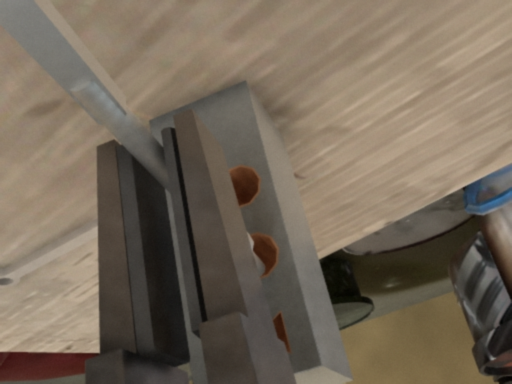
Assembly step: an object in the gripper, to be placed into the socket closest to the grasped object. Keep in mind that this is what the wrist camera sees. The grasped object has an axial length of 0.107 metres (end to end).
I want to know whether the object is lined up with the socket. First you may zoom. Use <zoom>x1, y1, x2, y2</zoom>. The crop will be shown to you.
<zoom>200, 210, 320, 330</zoom>
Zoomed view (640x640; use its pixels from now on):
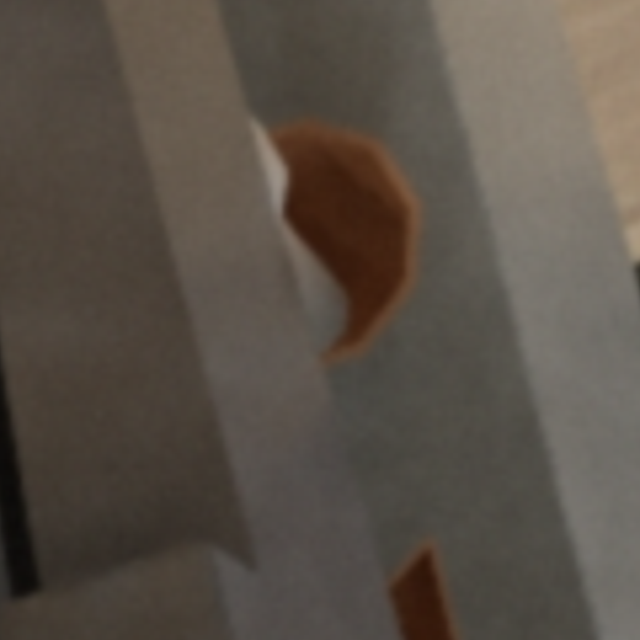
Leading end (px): (306, 315)
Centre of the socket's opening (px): (296, 246)
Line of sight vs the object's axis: 30°
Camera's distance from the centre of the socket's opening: 16.6 cm
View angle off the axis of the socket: 25°
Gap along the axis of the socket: 1 mm
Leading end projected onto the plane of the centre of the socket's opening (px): (313, 320)
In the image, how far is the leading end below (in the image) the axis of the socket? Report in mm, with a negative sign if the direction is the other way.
4
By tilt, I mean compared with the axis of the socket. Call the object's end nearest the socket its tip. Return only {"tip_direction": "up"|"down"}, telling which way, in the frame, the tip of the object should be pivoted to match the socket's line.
{"tip_direction": "up"}
